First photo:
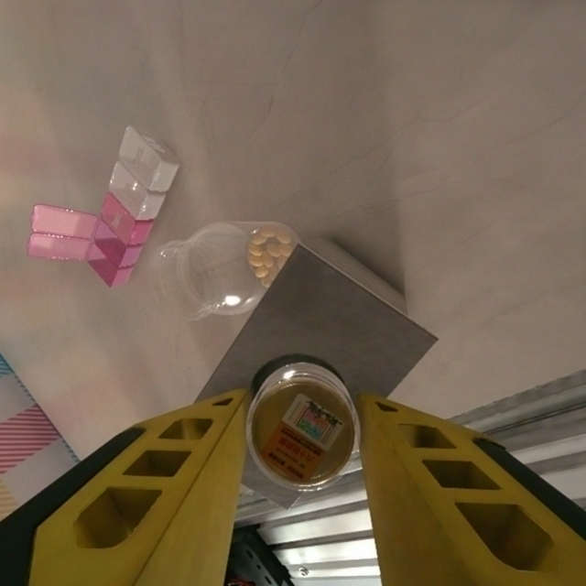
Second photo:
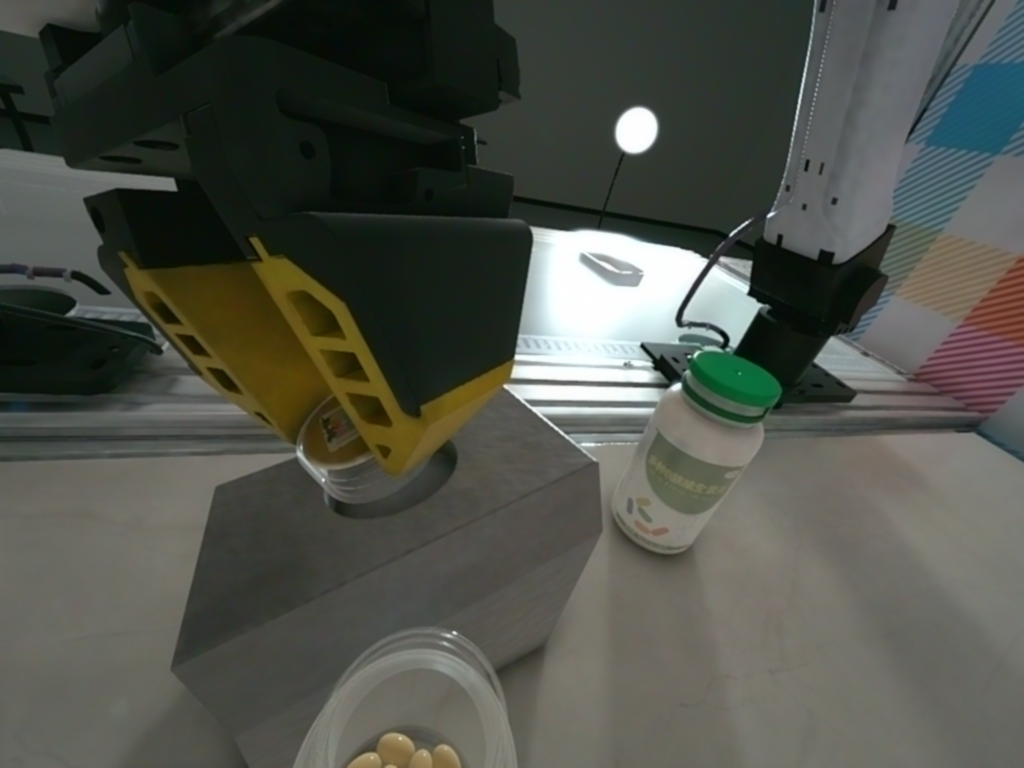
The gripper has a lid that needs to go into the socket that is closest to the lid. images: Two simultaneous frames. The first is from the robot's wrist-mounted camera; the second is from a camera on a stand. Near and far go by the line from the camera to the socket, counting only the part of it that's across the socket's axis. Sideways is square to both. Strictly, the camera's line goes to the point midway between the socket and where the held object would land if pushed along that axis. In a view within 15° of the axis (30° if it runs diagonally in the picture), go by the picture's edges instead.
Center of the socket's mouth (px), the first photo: (297,399)
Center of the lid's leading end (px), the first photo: (303,412)
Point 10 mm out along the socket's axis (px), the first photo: (297,416)
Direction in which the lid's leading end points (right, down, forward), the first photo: [0.07, 0.06, 1.00]
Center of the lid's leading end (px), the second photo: (381,448)
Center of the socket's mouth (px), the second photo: (392,468)
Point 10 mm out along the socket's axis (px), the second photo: (383,443)
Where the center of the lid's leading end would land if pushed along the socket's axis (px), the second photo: (387,466)
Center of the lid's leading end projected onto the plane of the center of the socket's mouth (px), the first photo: (303,400)
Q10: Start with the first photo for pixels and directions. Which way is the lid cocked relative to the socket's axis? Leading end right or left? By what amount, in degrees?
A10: Right, 1°
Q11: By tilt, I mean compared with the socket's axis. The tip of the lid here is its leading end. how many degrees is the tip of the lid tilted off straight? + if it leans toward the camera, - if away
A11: -16°
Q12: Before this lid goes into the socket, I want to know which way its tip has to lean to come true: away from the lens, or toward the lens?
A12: Toward the lens
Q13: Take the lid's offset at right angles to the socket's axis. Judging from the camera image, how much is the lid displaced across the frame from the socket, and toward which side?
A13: 2 mm toward the right
